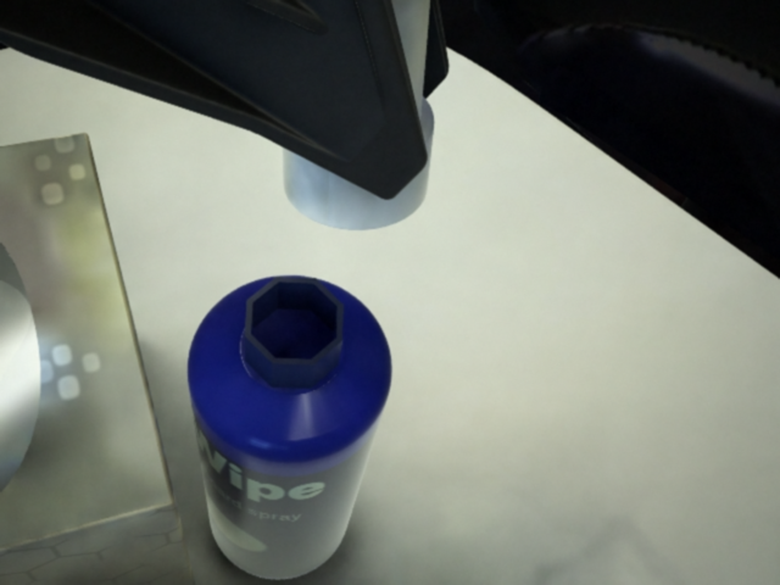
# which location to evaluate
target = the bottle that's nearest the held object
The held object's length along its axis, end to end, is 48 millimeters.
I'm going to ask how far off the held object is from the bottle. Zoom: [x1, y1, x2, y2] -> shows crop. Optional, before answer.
[110, 50, 460, 400]
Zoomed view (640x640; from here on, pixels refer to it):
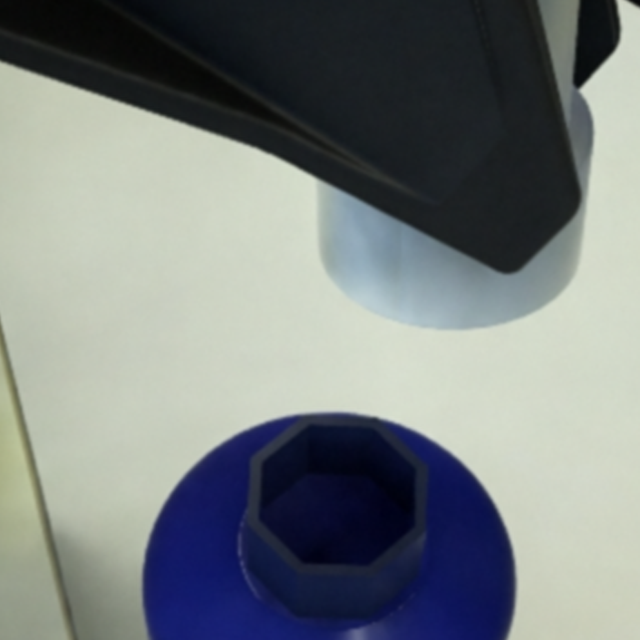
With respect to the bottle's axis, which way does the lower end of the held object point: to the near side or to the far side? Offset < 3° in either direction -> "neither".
Near side
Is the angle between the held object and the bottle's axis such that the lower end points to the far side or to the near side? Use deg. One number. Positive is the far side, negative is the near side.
-16
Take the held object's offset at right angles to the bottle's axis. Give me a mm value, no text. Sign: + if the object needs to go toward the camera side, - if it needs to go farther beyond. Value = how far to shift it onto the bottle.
13
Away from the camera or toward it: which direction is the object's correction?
Toward the camera.
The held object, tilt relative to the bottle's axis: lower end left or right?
Right
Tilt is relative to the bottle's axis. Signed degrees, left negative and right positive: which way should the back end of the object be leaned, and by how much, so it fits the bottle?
+4°
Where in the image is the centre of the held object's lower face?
(450, 244)
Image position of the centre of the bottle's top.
(337, 494)
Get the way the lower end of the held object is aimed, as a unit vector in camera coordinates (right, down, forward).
[-0.06, 0.70, 0.71]
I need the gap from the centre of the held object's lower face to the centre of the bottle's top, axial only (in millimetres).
37 mm
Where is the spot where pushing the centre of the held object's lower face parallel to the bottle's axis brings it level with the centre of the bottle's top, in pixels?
(424, 409)
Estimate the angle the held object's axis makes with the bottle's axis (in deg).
17°
